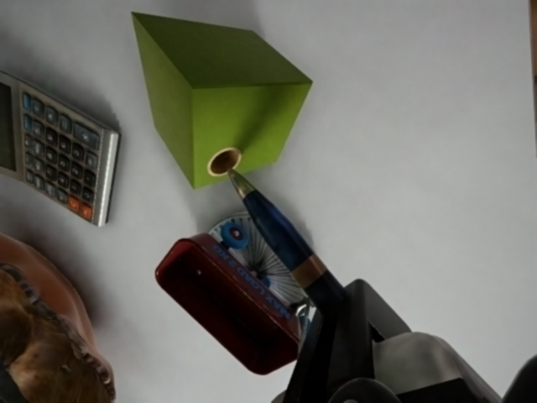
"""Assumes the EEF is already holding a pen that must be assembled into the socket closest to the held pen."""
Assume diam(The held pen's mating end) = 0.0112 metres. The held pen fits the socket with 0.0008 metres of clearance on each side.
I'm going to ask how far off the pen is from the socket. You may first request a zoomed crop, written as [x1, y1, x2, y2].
[150, 100, 300, 250]
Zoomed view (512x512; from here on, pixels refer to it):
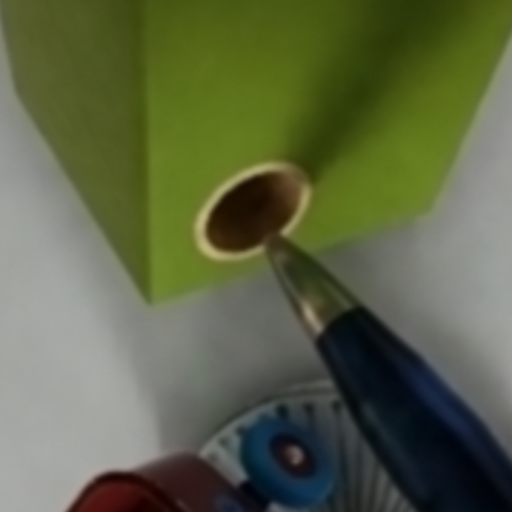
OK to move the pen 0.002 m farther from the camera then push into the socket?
Not yet. That move goes the wrong way. Shift the pen 0.002 m closer to the camera. Then guide it straight in.
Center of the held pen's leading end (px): (271, 238)
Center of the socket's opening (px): (255, 213)
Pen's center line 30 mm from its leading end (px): (424, 434)
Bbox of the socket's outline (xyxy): [205, 171, 301, 252]
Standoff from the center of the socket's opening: 0.003 m
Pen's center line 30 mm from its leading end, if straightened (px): (419, 438)
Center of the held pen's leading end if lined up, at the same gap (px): (268, 231)
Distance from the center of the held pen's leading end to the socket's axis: 0.002 m
